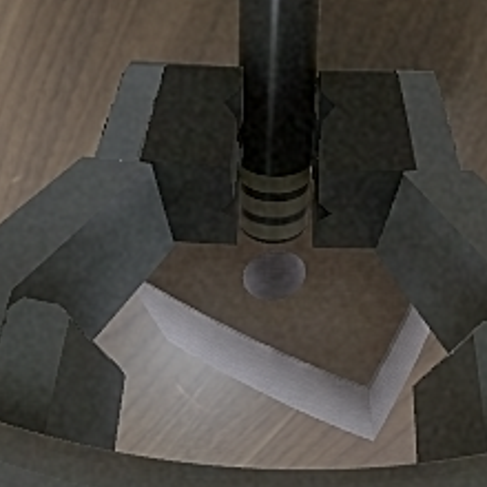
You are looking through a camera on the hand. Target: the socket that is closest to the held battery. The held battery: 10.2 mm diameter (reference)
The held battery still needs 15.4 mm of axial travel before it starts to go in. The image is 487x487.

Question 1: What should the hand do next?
Tilt the held battery's tail end 13 deg left and 9 deg towards the camera, pivoting on its leading end. Shift the held battery 1.8 mm left and 2.9 mm away from the camera. Then slide it straight in.
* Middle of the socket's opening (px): (274, 274)
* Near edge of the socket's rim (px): (281, 298)
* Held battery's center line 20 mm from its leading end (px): (276, 111)
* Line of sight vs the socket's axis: 36 deg
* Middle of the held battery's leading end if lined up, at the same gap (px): (257, 218)
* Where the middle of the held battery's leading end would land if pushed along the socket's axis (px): (287, 284)
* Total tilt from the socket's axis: 16 deg
